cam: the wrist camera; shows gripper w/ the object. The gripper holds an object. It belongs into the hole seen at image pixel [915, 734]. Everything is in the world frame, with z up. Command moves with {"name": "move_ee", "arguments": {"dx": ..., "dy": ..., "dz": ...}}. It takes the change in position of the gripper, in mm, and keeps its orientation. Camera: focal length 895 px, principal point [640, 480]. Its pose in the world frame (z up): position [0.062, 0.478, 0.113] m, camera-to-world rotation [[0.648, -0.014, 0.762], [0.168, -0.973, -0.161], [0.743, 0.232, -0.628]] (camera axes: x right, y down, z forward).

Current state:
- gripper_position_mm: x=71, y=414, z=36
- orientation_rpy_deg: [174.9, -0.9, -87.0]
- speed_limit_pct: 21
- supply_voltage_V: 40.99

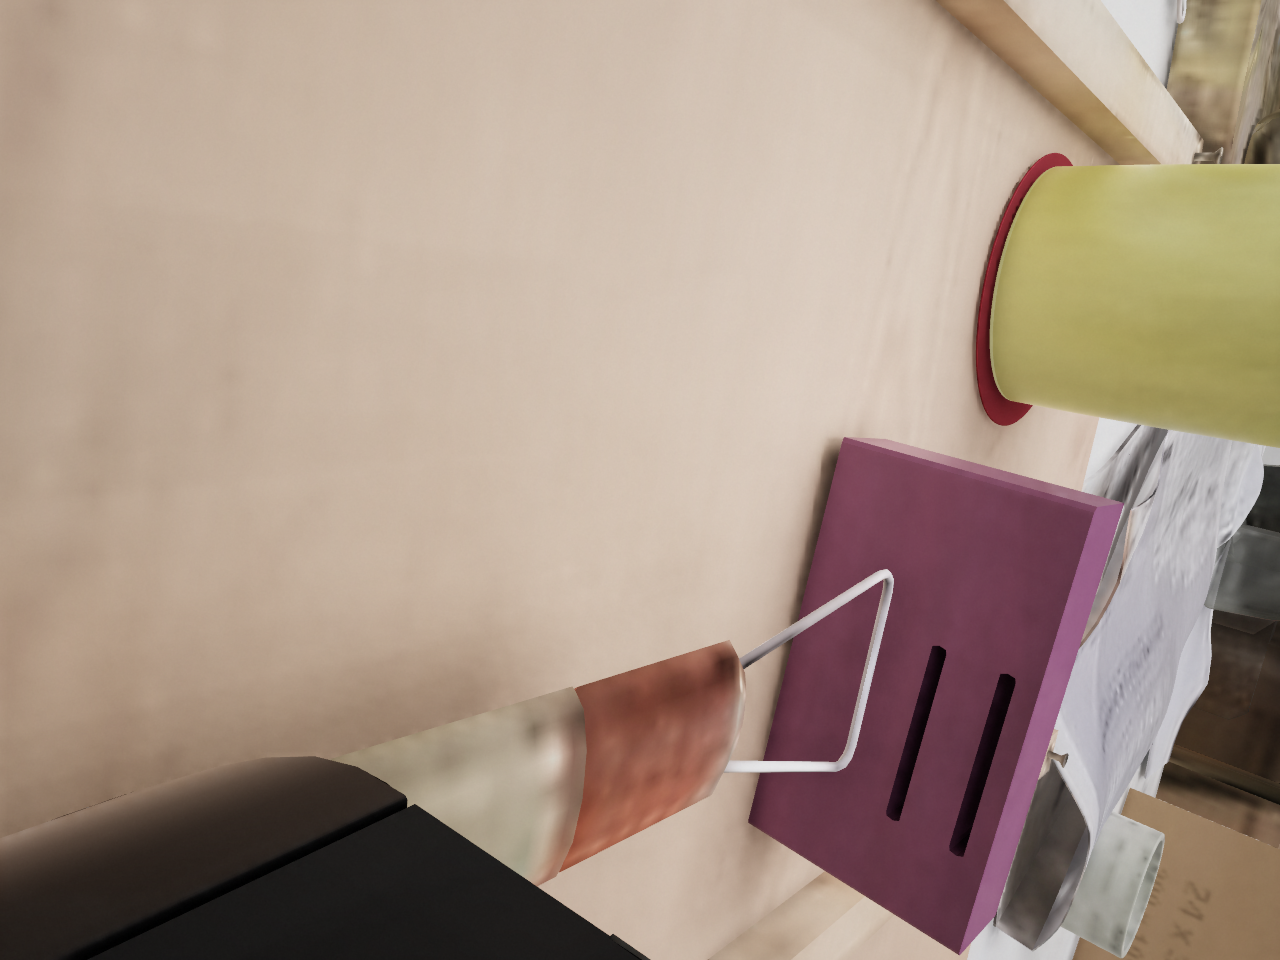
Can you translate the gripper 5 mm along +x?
{"name": "move_ee", "arguments": {"dx": 5, "dy": 0, "dz": 0}}
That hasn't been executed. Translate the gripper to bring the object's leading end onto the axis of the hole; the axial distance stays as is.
{"name": "move_ee", "arguments": {"dx": 0, "dy": -23, "dz": 0}}
